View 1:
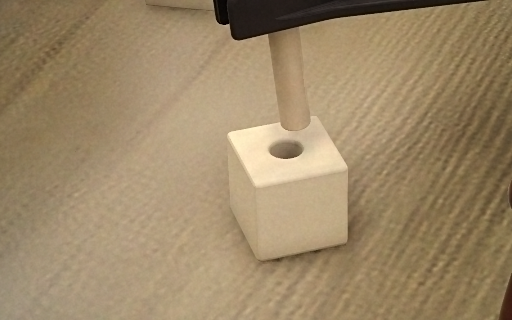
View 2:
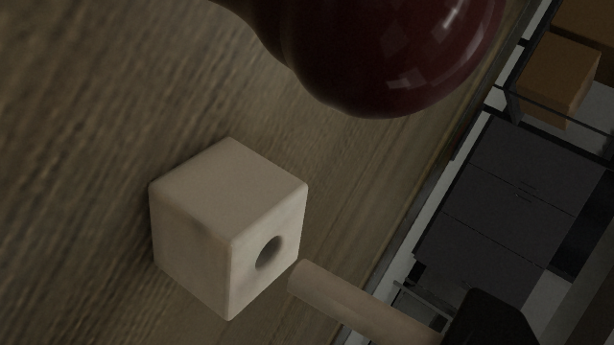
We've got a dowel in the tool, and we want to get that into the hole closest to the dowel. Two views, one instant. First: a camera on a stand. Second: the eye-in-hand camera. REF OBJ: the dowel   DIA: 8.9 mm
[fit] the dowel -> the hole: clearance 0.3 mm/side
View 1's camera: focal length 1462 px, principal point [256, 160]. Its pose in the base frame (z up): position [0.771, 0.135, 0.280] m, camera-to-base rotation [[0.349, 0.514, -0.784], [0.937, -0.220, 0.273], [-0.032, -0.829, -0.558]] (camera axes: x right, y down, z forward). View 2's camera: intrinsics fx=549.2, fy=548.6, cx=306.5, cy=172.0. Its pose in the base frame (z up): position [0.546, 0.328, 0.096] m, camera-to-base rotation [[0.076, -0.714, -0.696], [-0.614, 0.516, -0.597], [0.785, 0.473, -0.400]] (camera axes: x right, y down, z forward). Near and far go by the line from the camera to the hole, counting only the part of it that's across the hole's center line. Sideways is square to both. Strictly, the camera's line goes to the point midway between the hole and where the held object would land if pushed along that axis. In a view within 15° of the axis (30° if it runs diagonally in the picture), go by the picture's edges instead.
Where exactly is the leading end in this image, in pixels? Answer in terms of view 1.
[295, 122]
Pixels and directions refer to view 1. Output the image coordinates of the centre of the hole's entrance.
[286, 147]
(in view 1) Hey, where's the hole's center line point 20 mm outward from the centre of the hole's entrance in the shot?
[284, 89]
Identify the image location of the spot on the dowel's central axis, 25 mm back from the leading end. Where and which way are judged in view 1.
[286, 49]
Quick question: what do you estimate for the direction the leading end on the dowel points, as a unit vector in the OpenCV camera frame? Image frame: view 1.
[0.12, 0.80, 0.59]
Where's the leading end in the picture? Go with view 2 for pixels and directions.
[295, 274]
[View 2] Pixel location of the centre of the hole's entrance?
[270, 254]
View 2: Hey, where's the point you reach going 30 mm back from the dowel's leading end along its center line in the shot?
[408, 339]
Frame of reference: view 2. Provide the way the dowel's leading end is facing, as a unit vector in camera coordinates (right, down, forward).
[-0.84, -0.42, 0.34]
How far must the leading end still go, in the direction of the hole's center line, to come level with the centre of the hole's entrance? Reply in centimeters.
0.98 cm
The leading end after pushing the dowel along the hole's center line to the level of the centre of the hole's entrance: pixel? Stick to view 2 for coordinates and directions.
[264, 252]
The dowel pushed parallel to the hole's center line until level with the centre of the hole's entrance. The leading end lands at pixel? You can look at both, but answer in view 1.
[296, 150]
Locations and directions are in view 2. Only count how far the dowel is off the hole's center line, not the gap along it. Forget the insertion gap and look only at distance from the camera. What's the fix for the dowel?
Move it away from the camera.
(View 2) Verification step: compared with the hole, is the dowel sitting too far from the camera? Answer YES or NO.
NO
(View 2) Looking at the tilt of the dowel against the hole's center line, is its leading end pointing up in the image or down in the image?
down
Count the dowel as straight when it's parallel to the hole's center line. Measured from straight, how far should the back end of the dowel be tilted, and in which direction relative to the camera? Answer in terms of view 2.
3°, toward the camera
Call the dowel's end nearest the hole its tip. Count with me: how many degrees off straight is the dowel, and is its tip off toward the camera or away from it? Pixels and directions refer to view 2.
3 degrees, toward the camera.
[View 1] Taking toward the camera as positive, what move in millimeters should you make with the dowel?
-1.8 mm
